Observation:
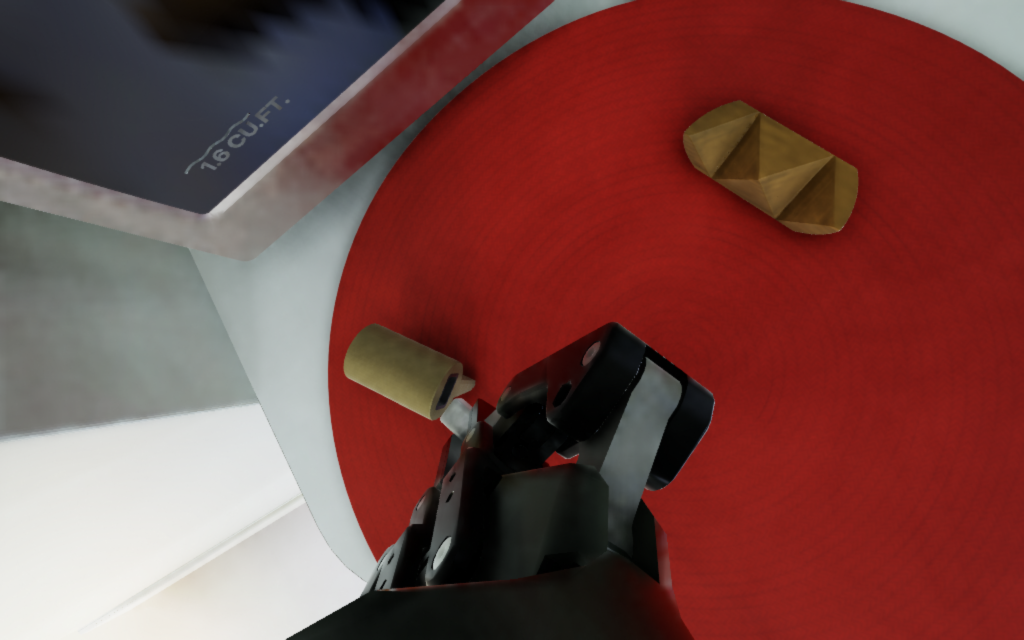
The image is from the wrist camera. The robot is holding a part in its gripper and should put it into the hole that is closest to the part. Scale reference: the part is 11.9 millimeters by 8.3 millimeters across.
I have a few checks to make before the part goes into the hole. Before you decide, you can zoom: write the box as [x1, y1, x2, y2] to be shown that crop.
[390, 350, 490, 450]
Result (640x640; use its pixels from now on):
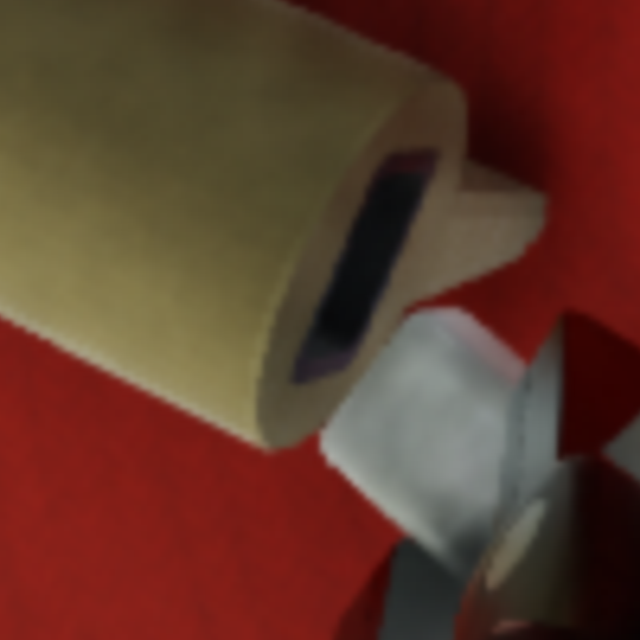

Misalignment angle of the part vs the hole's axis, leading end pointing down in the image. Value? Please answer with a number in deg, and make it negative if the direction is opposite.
-14

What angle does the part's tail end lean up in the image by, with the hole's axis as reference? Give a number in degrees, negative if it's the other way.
-14

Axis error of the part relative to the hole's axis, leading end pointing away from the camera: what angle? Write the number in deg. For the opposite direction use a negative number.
1

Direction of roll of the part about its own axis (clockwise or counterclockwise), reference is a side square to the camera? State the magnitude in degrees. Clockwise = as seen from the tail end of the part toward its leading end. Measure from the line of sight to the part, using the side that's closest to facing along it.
17° counterclockwise

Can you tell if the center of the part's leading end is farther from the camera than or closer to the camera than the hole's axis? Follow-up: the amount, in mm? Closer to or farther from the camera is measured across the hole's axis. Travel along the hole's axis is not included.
1 mm closer

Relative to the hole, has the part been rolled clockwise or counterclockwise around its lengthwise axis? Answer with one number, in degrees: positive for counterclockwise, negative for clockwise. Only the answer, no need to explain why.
-2

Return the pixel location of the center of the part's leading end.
[383, 371]

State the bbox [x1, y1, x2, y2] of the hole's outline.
[300, 169, 430, 364]

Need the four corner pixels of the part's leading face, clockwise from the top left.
[411, 301], [459, 298], [356, 438], [303, 446]

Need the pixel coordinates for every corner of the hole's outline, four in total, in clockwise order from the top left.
[379, 175], [430, 169], [354, 348], [300, 364]

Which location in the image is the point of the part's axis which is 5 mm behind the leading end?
[437, 419]

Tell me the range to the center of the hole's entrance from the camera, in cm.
19.4 cm

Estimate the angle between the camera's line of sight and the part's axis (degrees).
73

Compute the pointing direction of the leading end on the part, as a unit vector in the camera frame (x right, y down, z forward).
[-0.76, -0.58, 0.30]

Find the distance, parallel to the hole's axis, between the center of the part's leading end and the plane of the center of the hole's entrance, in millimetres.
5 mm

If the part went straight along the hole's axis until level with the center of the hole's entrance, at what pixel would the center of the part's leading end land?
[324, 342]
